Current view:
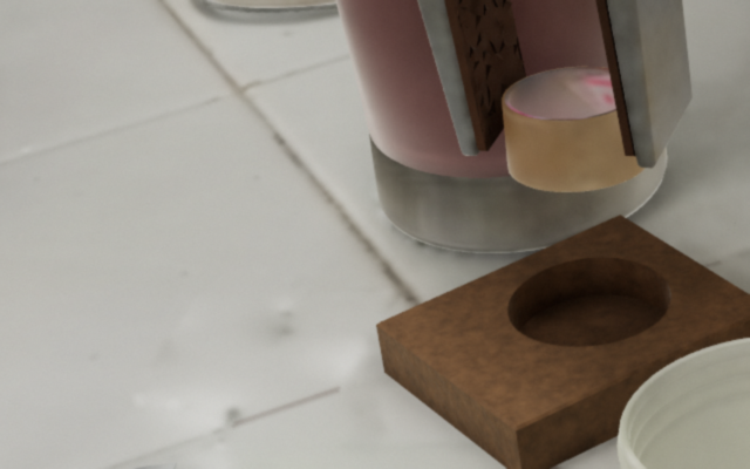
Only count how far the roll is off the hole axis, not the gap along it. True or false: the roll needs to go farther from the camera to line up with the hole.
False
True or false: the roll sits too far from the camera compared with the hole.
True
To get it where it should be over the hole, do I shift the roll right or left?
left
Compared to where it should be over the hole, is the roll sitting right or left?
right
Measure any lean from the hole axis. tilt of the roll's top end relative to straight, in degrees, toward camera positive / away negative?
-4°
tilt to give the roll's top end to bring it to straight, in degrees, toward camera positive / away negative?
+4°
